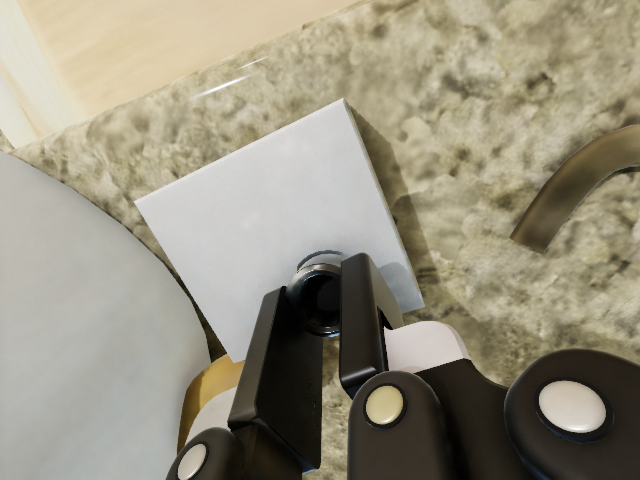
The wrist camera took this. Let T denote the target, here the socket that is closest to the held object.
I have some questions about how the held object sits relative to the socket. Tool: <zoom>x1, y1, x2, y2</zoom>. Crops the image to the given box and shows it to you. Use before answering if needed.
<zoom>240, 190, 390, 340</zoom>
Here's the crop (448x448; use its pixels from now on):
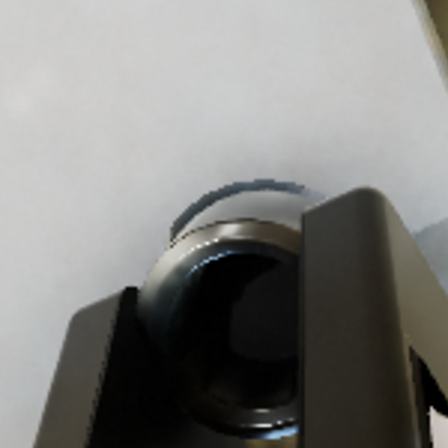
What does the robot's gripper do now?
Swing the held object's tail end 6° to the right and 8° further from the camera, pivoting on its leading end. Move the held object 4 mm further from the camera. Then push it straight in.
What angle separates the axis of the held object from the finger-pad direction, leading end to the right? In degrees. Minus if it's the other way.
0
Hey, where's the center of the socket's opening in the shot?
(267, 282)
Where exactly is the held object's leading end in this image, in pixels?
(268, 288)
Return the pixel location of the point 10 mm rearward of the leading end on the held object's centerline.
(248, 325)
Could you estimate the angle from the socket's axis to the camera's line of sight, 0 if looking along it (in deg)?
29
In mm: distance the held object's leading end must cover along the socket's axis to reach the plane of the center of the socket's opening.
9 mm
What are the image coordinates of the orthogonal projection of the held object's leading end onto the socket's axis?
(257, 326)
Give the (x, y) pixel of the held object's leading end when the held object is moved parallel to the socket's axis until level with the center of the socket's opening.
(277, 246)
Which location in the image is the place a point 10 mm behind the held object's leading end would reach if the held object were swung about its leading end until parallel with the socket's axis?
(257, 343)
